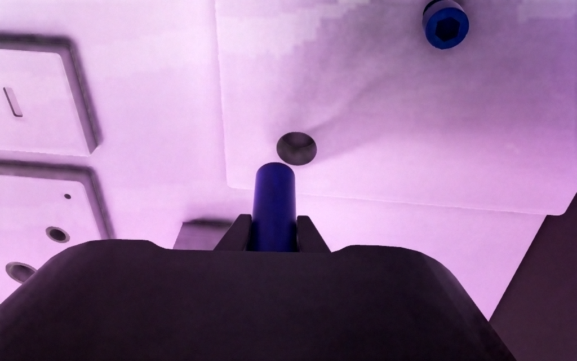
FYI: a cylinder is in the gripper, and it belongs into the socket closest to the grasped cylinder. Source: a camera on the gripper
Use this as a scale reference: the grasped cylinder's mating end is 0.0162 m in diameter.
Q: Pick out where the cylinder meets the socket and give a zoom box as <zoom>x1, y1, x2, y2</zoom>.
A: <zoom>190, 80, 390, 280</zoom>
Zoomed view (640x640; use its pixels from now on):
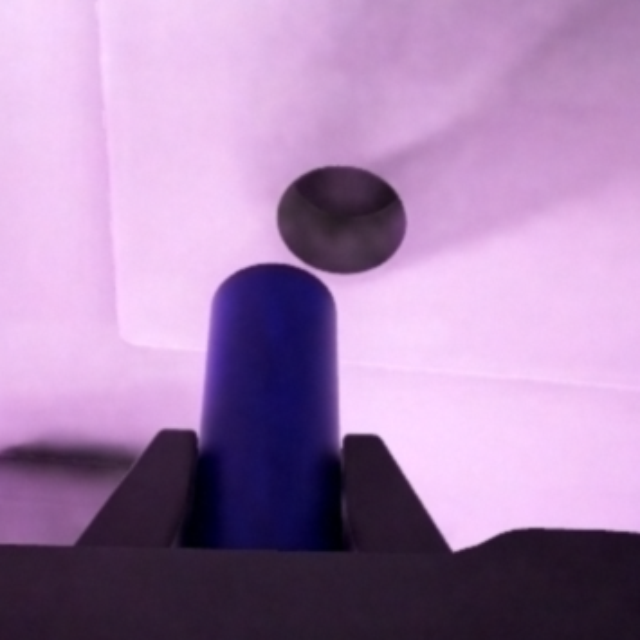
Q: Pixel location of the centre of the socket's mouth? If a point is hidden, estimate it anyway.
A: [341, 221]
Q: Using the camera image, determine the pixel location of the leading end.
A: [273, 311]
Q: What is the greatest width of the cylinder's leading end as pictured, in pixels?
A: 127 px
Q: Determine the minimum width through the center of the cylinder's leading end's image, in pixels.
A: 99 px
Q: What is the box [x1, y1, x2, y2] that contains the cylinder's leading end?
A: [210, 260, 336, 360]
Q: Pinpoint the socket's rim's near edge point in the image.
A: [351, 167]
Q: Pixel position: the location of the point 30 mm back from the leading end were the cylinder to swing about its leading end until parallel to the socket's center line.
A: [243, 478]
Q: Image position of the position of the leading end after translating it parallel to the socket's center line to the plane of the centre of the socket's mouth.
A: [283, 257]
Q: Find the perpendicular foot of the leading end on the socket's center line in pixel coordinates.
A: [334, 275]
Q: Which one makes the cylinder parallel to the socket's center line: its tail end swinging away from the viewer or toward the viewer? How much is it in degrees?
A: Away, 1 degree
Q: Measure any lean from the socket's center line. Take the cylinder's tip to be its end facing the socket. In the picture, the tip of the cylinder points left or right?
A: left
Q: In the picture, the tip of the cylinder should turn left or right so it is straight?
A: right
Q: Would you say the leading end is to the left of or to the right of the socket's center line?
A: Left
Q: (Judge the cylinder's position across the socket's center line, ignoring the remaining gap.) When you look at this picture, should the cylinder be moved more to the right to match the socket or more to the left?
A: right
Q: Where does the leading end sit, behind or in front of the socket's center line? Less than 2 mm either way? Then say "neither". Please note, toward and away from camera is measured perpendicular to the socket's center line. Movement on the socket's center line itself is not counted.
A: Behind
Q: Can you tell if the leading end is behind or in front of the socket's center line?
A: Behind
